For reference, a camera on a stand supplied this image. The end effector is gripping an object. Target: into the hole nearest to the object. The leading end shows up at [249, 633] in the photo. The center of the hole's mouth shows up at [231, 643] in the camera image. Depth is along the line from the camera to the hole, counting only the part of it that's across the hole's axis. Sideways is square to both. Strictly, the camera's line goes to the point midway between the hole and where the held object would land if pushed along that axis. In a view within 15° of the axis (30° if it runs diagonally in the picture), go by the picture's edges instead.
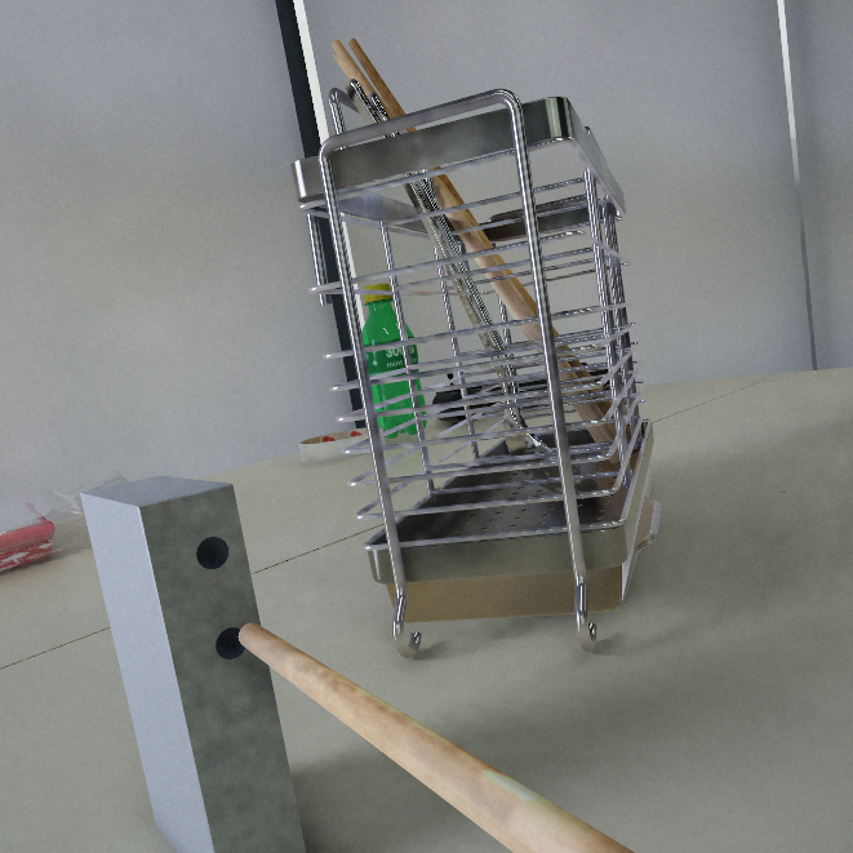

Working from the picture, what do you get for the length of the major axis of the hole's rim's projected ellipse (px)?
34

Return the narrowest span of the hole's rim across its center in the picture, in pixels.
29

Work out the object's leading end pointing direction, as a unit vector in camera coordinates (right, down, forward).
[-0.65, -0.14, 0.74]

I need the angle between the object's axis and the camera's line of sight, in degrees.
32.9

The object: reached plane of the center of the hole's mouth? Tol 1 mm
No

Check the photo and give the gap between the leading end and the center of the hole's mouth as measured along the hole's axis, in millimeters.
5.3

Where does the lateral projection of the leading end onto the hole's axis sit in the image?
[243, 650]

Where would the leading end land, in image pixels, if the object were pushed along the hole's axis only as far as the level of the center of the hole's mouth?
[237, 627]

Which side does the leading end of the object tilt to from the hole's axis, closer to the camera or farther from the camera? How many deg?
6.6 degrees closer

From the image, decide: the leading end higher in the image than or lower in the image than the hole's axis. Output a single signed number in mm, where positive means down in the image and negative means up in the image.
-2.7

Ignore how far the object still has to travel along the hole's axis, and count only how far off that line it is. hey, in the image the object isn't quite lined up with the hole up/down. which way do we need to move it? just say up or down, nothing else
down

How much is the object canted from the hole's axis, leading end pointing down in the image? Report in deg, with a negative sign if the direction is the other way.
-3.7

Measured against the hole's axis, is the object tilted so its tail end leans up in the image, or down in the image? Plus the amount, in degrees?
3.7 degrees down

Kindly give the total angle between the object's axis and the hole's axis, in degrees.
7.6
